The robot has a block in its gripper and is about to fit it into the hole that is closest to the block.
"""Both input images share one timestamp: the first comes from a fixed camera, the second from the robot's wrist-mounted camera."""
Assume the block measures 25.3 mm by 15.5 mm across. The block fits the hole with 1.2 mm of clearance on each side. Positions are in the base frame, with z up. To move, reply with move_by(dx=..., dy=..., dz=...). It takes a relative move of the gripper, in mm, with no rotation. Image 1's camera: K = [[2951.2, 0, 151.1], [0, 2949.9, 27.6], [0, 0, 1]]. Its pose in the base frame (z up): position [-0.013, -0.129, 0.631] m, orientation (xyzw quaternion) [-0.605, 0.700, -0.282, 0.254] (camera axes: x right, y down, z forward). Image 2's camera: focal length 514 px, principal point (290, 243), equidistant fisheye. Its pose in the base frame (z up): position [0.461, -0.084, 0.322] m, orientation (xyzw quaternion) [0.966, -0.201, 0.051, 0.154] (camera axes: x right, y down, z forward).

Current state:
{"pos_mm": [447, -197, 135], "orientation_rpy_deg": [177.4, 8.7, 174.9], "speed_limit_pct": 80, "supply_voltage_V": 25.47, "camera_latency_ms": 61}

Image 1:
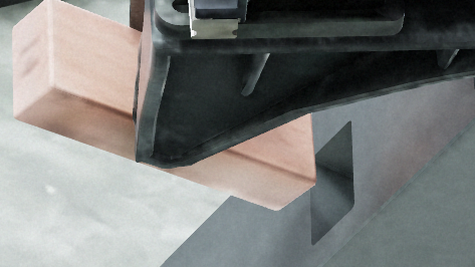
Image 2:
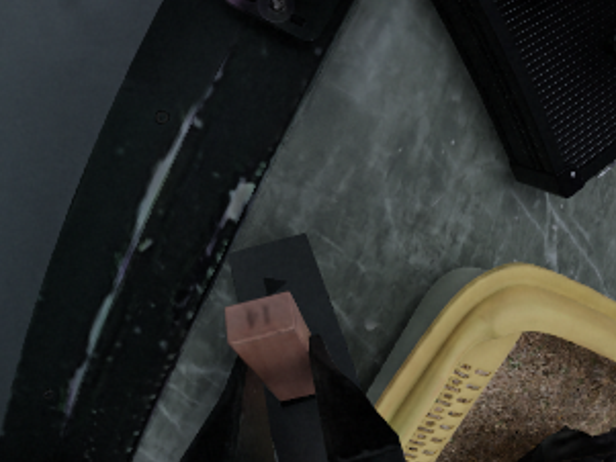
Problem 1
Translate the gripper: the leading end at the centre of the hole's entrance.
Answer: move_by(dx=-2, dy=-9, dz=-10)

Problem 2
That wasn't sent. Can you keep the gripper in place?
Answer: move_by(dx=0, dy=0, dz=0)
